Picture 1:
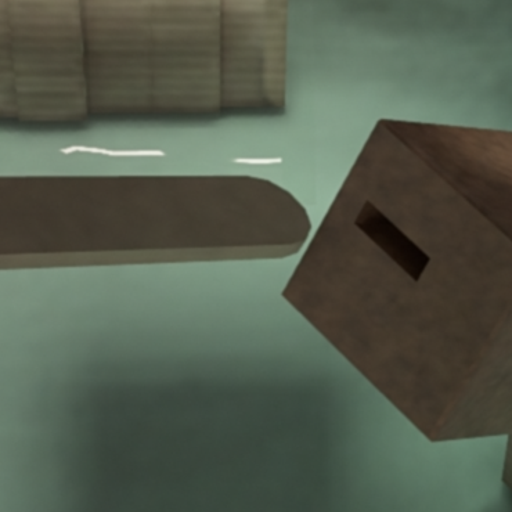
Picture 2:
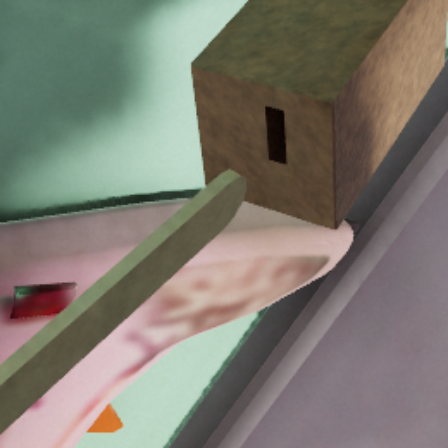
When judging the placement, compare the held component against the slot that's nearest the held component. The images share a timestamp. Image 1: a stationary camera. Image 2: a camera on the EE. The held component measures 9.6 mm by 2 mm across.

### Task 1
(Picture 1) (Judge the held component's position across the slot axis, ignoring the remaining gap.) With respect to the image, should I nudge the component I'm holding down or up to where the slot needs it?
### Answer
down

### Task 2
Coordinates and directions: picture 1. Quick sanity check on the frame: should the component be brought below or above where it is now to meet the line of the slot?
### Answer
Below

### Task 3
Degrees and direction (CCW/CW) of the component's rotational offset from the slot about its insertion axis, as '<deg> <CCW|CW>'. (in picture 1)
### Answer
10 CW

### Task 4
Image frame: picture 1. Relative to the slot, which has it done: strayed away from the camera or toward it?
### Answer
away

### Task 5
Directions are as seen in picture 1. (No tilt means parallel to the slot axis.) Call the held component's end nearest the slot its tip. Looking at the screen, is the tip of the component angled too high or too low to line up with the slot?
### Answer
Too high

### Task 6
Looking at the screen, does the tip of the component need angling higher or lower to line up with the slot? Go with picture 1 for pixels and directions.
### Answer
Lower

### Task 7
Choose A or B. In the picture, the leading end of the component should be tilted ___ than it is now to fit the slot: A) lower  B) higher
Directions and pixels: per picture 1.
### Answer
A

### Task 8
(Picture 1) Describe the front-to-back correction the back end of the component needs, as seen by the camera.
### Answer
Leaning toward the camera
